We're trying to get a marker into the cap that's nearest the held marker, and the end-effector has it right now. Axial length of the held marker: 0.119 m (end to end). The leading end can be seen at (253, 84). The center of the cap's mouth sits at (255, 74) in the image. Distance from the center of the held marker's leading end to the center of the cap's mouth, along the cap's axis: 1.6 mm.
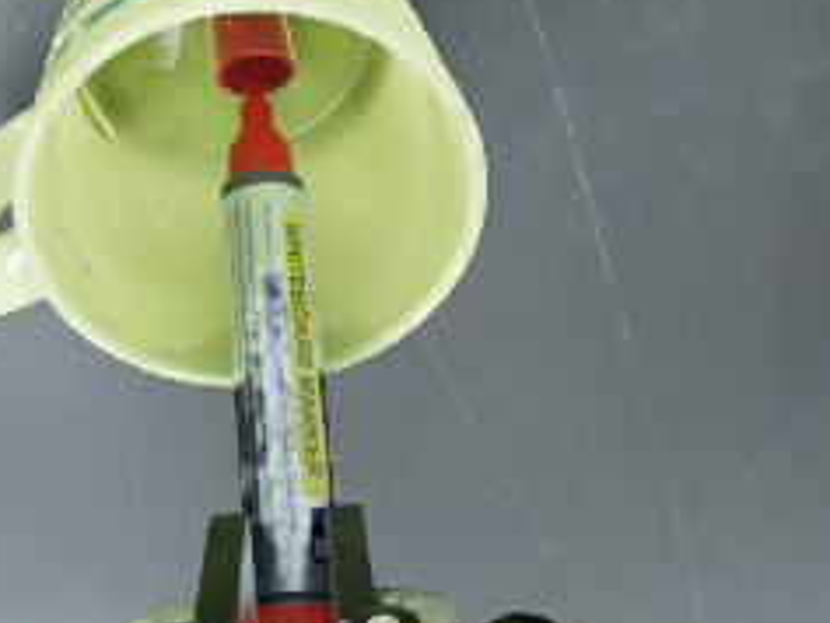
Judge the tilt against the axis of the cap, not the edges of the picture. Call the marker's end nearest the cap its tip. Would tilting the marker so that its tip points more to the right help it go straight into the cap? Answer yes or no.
no
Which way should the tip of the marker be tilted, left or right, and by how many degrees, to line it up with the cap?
Left, 3.3 degrees
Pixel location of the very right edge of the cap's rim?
(289, 69)
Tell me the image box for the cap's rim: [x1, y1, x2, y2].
[221, 54, 289, 93]
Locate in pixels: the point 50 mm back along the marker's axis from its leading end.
(271, 287)
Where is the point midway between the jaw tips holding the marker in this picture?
(292, 554)
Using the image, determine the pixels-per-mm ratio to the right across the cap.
4.6
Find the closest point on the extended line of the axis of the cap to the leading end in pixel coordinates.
(256, 80)
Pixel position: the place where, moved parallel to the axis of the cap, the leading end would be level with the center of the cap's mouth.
(252, 78)
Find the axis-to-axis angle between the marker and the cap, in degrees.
3.4°
